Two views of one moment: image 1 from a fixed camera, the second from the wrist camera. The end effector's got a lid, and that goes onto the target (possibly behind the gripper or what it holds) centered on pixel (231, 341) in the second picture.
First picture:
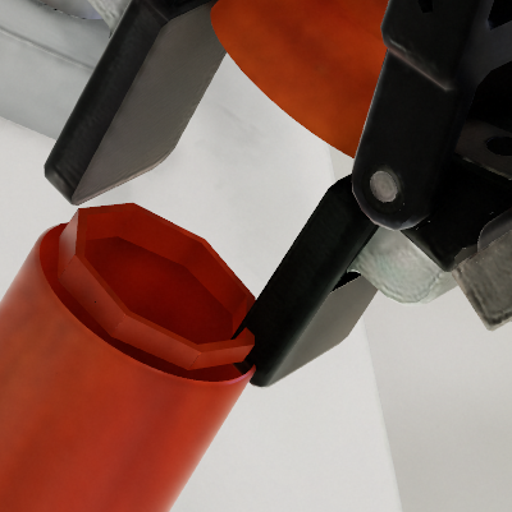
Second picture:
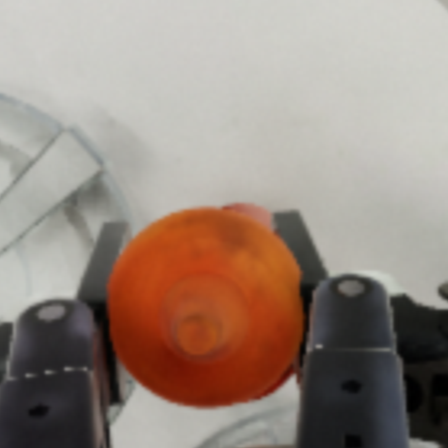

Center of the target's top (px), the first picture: (166, 276)
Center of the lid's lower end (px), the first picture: (313, 90)
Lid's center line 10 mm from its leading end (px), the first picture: (359, 35)
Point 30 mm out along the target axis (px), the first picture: (282, 112)
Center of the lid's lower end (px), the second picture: (206, 307)
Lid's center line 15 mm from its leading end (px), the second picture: (206, 319)
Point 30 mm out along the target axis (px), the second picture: (236, 400)
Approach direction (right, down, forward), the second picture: [-0.03, -0.19, 0.98]
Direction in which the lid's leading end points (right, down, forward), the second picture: [-0.04, -0.02, 1.00]
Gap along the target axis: 27 mm
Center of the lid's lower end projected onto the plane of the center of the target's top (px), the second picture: (207, 269)
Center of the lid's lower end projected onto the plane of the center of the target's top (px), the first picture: (211, 234)
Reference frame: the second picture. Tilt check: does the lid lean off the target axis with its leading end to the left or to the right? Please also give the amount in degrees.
1° left
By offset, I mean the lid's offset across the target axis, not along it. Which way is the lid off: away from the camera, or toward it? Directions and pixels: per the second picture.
toward
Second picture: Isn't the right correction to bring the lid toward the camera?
No
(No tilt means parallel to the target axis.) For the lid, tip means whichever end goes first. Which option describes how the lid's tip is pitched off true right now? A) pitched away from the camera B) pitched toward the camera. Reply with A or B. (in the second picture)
A
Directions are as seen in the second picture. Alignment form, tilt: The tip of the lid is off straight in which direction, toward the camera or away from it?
The tip is off straight by 10° away from the camera.
